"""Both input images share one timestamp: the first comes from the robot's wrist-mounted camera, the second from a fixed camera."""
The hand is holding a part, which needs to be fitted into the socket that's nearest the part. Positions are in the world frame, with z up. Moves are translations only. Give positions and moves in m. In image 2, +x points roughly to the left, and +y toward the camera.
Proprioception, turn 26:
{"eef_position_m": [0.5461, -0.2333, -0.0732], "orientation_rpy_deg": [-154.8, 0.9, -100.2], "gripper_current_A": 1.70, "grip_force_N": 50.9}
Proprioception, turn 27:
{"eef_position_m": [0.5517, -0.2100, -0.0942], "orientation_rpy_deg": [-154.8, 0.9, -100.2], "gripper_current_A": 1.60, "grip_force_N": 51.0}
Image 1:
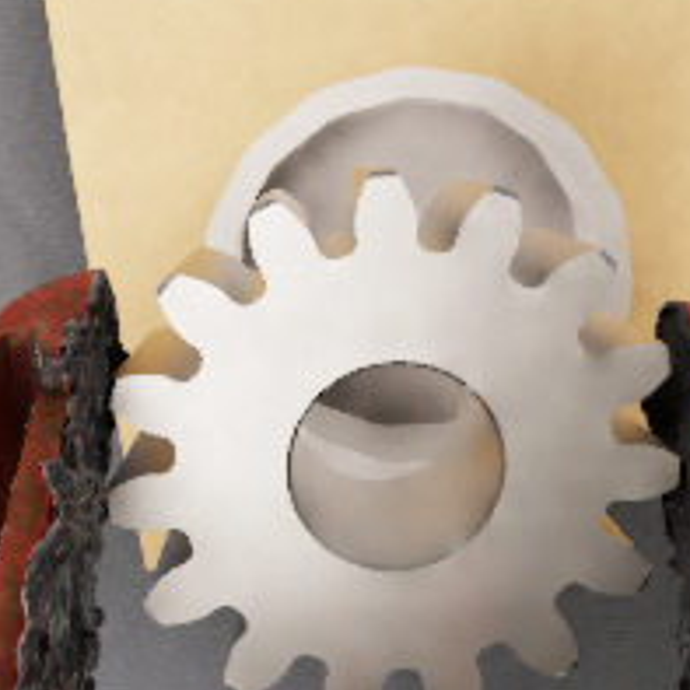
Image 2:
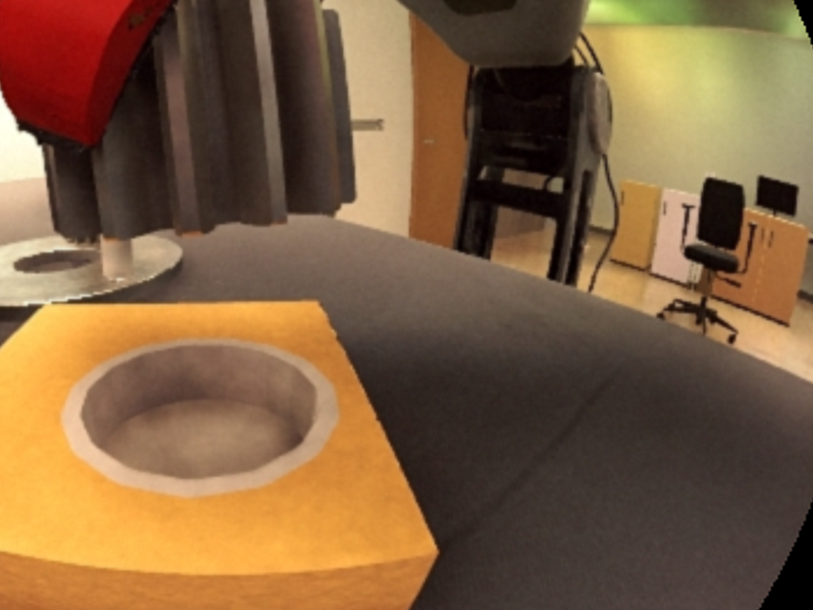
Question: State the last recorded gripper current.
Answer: 1.60 A
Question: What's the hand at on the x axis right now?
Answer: 0.5517
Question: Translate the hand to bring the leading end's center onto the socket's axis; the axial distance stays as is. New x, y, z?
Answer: [0.5545, -0.2168, -0.0942]
